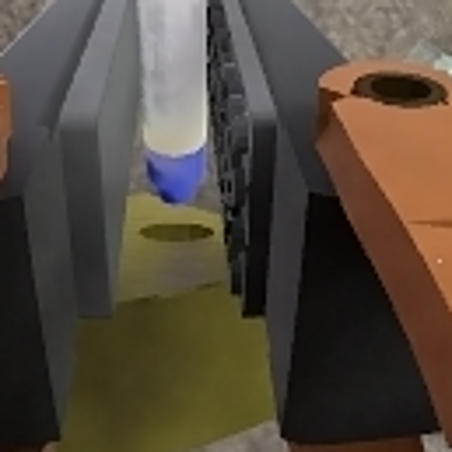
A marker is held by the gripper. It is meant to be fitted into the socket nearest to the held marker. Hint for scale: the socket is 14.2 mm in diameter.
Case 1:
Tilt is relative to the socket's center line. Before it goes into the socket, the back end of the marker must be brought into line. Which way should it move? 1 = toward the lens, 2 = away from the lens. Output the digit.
2
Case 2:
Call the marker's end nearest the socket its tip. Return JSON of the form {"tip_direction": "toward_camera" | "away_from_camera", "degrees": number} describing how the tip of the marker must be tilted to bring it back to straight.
{"tip_direction": "toward_camera", "degrees": 30}
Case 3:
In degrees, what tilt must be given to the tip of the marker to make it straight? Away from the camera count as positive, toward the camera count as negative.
-30°
